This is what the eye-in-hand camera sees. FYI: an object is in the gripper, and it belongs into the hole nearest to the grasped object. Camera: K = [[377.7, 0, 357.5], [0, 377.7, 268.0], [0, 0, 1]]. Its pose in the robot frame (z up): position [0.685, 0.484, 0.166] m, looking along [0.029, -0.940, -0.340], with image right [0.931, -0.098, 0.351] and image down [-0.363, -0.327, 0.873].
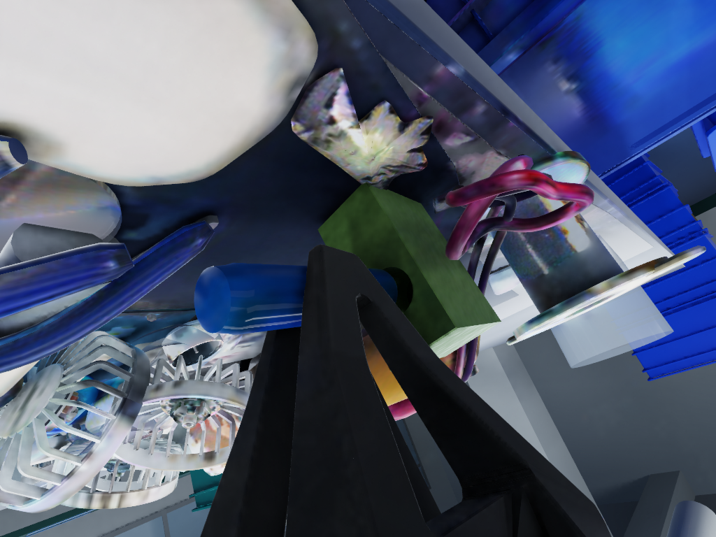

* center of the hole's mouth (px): (391, 291)
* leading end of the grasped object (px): (380, 292)
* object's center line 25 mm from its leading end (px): (324, 294)
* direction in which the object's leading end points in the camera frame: [0.62, 0.02, 0.79]
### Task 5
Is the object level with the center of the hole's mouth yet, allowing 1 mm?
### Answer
yes
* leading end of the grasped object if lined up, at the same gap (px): (389, 291)
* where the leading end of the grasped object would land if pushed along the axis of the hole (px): (381, 292)
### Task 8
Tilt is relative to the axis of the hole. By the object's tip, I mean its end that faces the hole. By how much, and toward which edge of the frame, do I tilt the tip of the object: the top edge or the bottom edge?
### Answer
2° toward the bottom edge
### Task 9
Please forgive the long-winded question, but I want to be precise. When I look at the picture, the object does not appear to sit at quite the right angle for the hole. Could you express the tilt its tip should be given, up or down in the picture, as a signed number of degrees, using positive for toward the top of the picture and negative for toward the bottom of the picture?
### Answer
-2°
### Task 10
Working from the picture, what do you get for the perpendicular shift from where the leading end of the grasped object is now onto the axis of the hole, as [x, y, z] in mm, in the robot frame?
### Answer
[2.6, 1.8, 1.4]
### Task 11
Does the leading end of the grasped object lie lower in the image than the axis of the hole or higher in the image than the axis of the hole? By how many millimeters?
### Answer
0 mm
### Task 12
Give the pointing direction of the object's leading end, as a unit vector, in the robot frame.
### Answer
[0.59, -0.81, -0.03]
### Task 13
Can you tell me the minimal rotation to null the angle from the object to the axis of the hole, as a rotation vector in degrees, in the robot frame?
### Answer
[-2, -1, -2]
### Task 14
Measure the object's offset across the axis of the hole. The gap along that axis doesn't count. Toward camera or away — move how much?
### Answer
3 mm toward the camera.
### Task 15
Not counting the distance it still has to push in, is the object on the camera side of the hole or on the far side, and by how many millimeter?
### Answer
On the far side, 3 mm.
